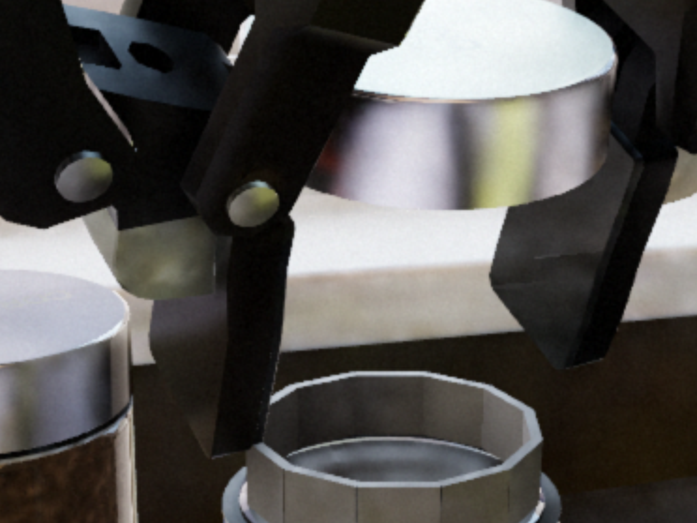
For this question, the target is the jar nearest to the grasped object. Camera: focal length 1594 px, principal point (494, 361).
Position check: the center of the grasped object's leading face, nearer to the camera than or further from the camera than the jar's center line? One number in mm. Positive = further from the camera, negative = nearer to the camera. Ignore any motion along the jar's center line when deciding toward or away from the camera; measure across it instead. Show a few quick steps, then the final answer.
Bottom at (424, 135), jar at (394, 424)
Gap along the axis ≈ 36.8 mm
Pushed straight on, it lands at (417, 420)
Its miss has a component of 3.8 px further from the camera
Scale that way ≈ 3.11 px/mm
Offset = 3.8 / 3.11 = 1.2 mm
=> +1.2
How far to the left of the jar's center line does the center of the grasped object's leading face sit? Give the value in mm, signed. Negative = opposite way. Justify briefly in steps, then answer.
Bottom at (424, 135), jar at (394, 424)
Gap along the axis ≈ 36.8 mm
Pushed straight on, it lands at (417, 420)
Its miss has a component of 23.0 px to the right
Scale that way ≈ 7.93 px/mm
Offset = 23.0 / 7.93 = 2.9 mm
=> -2.9
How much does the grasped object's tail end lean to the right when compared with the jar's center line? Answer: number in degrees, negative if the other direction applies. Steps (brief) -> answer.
Bottom at (424, 135)
10 mm back along its center line: (429, 54)
If it were straight, that would be at (427, 50)
The difference has a component of 2.2 px to the right
At about 8.64 px/mm, that's 2.2 / 8.64 = 0.3 mm
Its tail end leans asin(0.3 / 10) = 2° that way, so its bottom points to the left
=> +2
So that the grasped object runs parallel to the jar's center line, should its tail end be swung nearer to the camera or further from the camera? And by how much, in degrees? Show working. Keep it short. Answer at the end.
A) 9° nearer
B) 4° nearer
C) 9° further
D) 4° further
If it were straight, the grasped object would be seen about 77° from end-on
It's seen about 68° from end-on
Its tail end leans 77 - 68 = 9° nearer to the camera, so its bottom points further from the camera
=> C
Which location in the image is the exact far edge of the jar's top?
(396, 370)
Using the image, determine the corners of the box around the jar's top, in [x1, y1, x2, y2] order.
[246, 371, 541, 487]
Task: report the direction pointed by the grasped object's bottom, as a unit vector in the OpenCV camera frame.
[-0.07, 0.87, 0.49]
